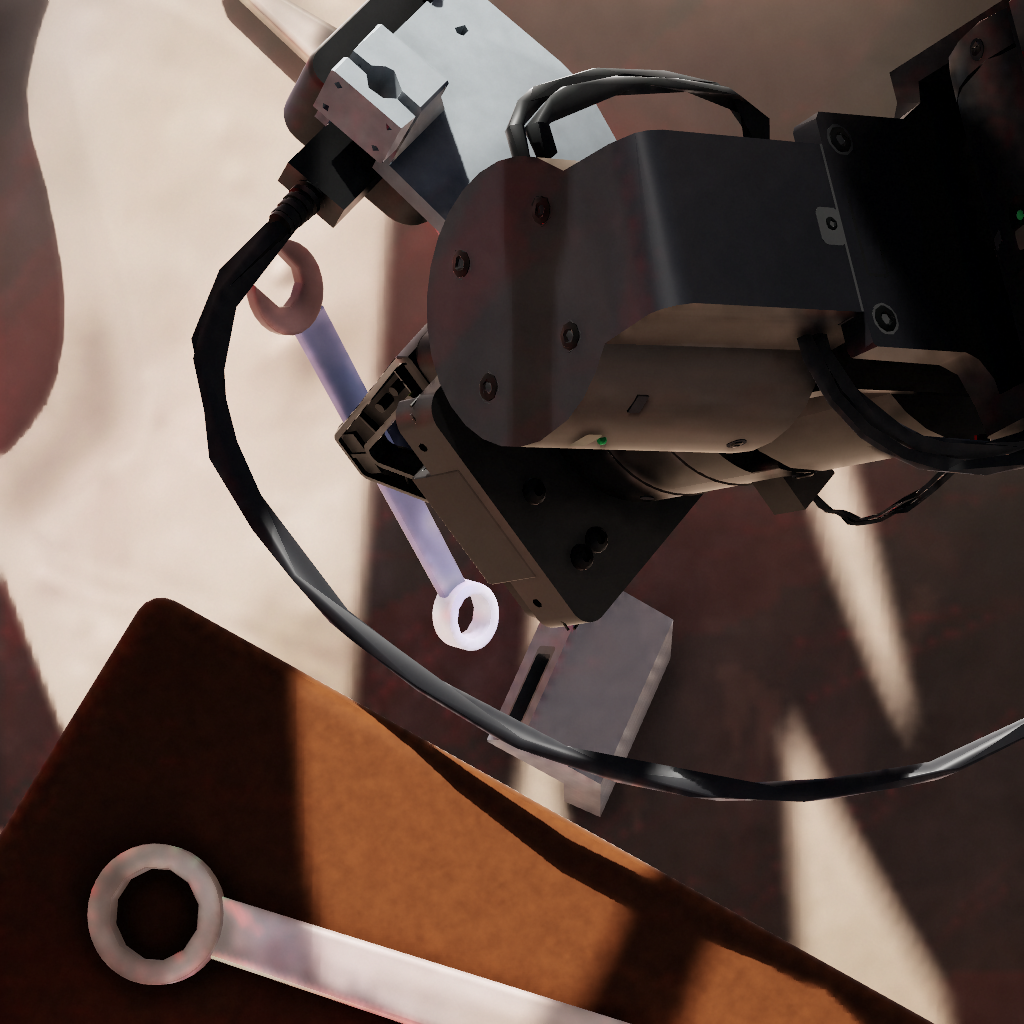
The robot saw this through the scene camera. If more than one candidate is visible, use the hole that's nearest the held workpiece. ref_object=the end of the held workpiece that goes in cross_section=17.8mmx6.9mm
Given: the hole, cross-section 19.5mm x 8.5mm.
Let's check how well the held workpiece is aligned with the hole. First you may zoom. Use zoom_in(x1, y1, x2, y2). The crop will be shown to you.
zoom_in(250, 470, 590, 810)
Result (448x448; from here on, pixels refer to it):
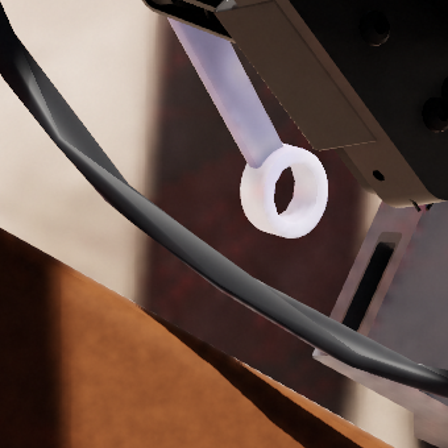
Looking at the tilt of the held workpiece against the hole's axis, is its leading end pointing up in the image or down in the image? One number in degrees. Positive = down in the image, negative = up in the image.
+27.1
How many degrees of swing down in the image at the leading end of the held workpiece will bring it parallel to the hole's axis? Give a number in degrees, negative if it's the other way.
-27.1
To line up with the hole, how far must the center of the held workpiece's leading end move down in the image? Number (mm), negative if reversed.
+4.3
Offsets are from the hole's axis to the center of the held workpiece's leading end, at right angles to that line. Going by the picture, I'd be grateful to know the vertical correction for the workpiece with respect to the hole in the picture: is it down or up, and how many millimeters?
Down, 4.3 mm
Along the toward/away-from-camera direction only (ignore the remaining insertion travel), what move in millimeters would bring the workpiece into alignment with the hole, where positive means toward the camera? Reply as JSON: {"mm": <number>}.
{"mm": 6.3}
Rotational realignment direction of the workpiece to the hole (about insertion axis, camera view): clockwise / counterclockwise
clockwise
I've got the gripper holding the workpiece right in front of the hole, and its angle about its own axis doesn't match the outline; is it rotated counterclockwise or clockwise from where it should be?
It's rotated 7.9° counterclockwise from where it should be.
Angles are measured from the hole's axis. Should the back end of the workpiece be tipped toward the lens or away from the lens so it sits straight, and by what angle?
Away from the lens, 15.4°
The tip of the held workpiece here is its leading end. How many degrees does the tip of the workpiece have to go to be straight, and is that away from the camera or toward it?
15.4°, toward the camera
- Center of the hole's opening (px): (367, 286)
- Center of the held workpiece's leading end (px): (303, 225)
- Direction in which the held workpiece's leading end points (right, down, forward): [0.40, 0.76, 0.51]
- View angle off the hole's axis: 67.7°
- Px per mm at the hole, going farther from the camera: 2.0
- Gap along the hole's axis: 15.1 mm
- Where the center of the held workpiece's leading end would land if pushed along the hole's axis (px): (367, 261)
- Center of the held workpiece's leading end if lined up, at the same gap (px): (303, 251)
